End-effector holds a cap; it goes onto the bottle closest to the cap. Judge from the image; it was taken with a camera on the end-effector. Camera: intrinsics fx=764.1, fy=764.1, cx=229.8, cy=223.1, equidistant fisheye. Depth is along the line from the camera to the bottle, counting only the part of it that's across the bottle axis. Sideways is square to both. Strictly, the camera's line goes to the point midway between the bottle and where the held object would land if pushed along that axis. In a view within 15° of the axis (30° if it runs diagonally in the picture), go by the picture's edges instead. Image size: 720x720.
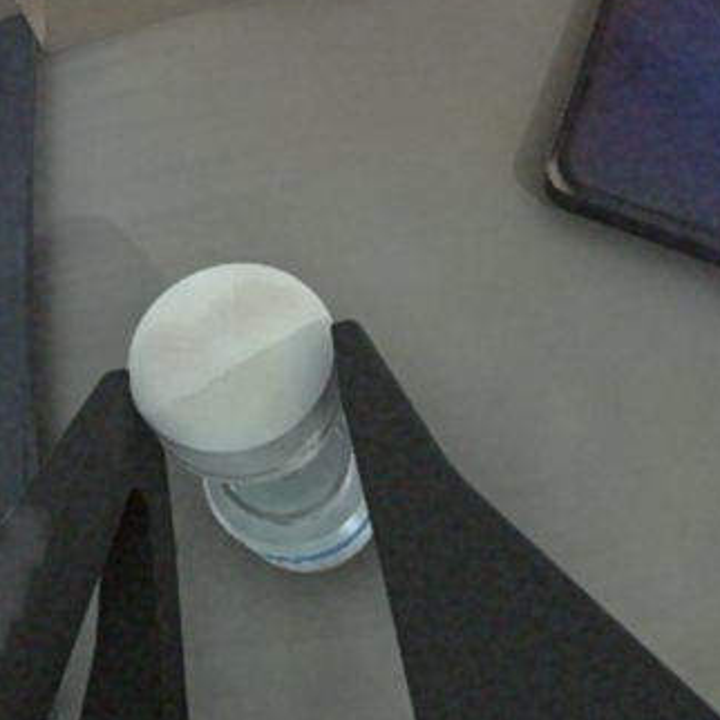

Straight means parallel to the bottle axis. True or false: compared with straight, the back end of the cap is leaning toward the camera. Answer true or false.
false
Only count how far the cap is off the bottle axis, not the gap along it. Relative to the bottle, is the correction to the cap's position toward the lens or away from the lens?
Toward the lens
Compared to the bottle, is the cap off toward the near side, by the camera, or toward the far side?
Toward the far side, 6.2 mm.
